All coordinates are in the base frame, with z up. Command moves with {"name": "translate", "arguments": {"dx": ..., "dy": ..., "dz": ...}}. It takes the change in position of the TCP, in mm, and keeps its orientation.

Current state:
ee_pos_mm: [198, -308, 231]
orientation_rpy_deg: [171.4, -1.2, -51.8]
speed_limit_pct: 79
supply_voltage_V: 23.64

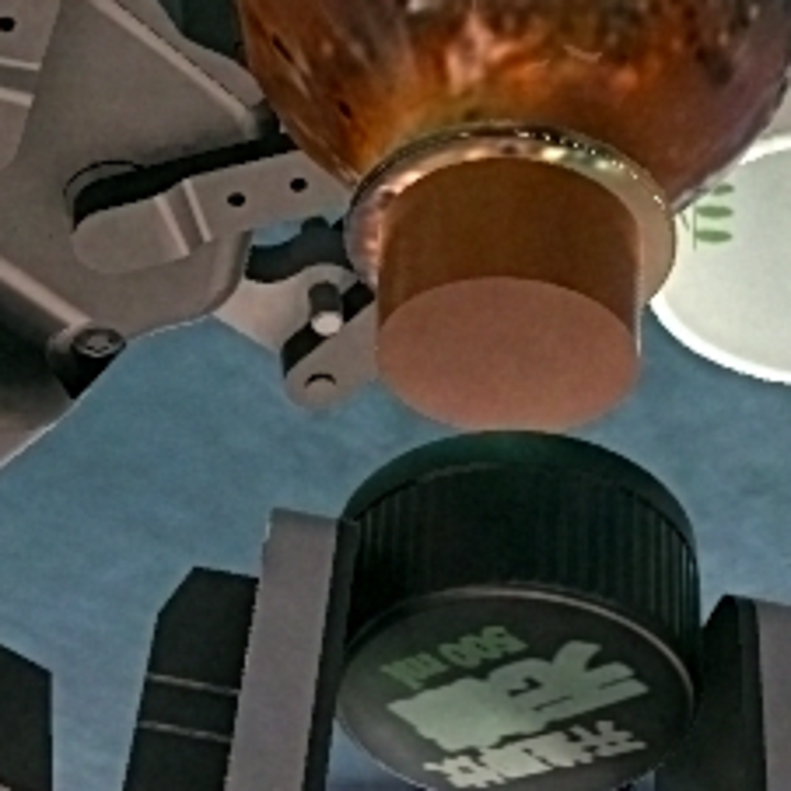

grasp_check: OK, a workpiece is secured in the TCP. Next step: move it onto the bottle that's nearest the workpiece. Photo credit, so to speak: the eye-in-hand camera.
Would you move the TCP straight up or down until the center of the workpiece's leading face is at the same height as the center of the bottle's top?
{"name": "translate", "arguments": {"dx": 0, "dy": 0, "dz": -24}}
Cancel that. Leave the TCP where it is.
{"name": "translate", "arguments": {"dx": 0, "dy": 0, "dz": 0}}
